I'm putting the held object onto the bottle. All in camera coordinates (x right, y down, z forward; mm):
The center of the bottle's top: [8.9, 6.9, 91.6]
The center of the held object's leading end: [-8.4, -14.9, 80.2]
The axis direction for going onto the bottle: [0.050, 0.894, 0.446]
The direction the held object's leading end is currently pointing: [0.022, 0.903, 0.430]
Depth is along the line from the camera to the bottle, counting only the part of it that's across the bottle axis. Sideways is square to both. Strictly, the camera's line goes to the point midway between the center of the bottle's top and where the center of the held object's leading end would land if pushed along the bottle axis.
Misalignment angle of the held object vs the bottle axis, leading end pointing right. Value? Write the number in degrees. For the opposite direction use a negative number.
-2
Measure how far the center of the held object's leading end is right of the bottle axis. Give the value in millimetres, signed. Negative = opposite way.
-16
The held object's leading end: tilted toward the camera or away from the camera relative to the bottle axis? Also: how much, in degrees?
Toward, 1°
